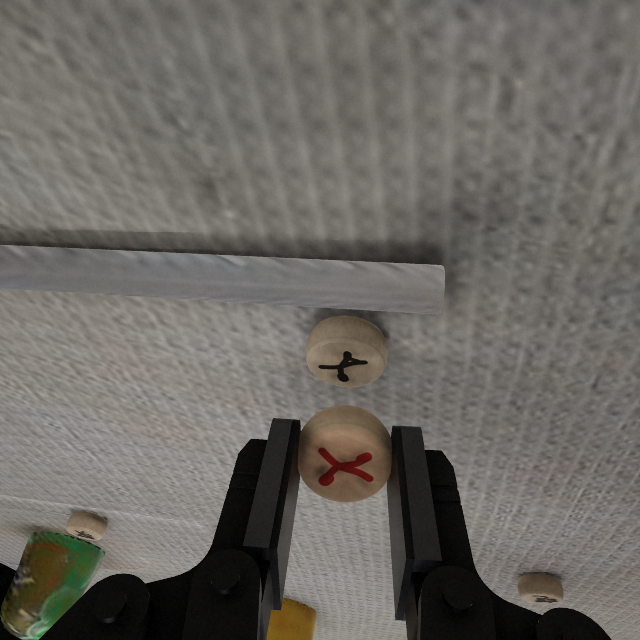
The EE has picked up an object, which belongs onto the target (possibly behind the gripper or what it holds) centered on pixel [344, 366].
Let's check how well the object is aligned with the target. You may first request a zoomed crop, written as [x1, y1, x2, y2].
[210, 310, 440, 540]
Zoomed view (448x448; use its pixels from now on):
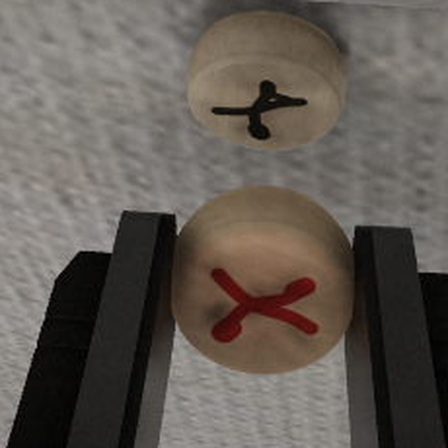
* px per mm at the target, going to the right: 6.5
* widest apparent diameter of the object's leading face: 172 px
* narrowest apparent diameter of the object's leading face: 144 px
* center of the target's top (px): (261,110)
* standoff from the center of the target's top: 24.3 mm
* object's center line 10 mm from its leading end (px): (261,300)
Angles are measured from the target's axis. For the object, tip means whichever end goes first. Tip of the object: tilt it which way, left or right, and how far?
2.2° to the right
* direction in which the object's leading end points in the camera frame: [0.07, -0.36, 0.93]
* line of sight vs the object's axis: 34.9°
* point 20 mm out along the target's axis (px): (246,224)
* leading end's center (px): (263,255)
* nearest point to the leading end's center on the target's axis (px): (243,252)
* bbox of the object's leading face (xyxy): [177, 180, 349, 325]
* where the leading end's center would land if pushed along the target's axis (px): (279,113)
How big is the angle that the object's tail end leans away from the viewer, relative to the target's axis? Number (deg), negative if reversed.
-27.1
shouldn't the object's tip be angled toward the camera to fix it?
yes
